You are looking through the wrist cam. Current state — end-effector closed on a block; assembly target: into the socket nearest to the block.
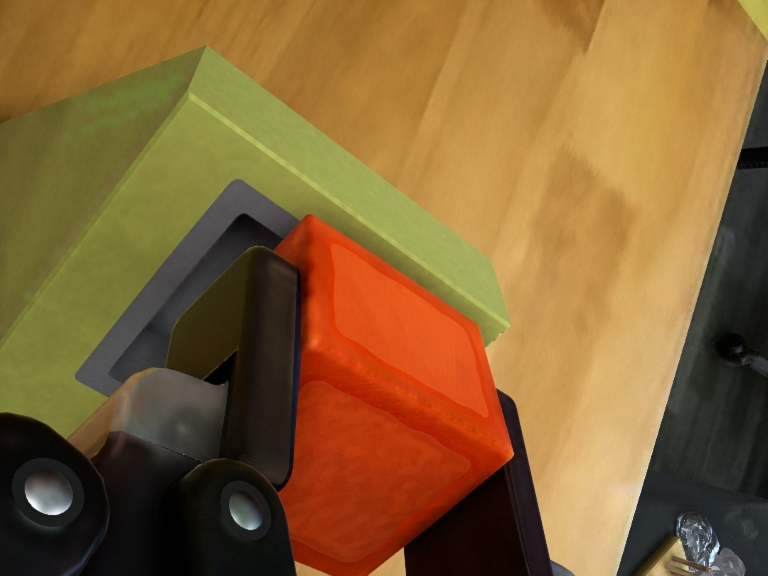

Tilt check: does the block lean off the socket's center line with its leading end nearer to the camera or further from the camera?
nearer
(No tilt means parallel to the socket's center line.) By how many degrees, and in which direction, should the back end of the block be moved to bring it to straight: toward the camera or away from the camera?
6°, toward the camera
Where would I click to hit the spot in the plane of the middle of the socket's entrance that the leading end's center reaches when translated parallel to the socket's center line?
(326, 315)
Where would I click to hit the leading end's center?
(325, 342)
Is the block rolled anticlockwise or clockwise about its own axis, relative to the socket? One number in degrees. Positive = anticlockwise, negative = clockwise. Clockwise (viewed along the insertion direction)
0
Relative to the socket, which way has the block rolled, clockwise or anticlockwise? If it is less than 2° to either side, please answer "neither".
neither
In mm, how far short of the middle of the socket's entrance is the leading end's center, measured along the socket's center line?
7.7 mm
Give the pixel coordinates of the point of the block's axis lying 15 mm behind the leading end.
(331, 409)
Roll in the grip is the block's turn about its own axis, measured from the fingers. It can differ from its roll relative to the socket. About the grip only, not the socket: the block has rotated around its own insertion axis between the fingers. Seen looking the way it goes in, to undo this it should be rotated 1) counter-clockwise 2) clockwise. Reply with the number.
2
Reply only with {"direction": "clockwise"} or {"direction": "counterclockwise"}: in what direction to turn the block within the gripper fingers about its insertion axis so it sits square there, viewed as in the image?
{"direction": "clockwise"}
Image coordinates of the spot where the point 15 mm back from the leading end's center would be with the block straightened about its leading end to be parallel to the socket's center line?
(325, 401)
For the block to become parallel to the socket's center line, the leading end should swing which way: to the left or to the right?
right
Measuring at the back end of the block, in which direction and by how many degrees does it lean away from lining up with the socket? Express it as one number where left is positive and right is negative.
-4°
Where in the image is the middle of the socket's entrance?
(268, 357)
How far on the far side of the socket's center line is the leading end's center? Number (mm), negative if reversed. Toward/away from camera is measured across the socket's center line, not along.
-9.6
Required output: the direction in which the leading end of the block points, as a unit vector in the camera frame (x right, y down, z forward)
[-0.11, -0.63, 0.77]
